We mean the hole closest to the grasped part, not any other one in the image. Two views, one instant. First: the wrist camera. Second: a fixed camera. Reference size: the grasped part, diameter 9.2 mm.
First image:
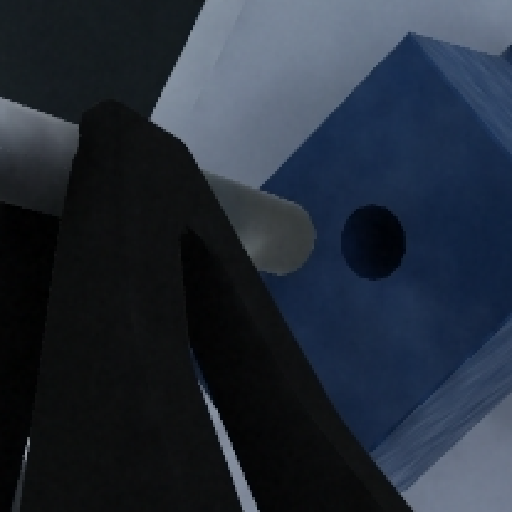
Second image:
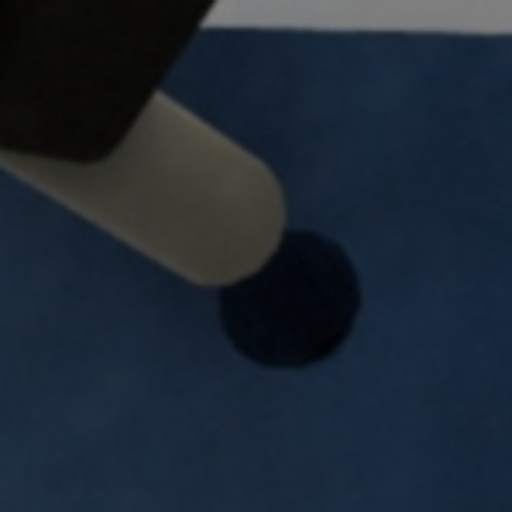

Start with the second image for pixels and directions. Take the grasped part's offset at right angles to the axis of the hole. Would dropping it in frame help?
No
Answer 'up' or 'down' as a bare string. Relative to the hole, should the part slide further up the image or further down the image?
up
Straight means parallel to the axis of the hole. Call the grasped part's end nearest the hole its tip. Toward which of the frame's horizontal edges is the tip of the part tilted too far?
Toward the top edge
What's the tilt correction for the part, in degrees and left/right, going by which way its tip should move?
7° left
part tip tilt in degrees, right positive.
7
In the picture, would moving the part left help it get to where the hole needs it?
Yes
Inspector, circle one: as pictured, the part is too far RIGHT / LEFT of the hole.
Right
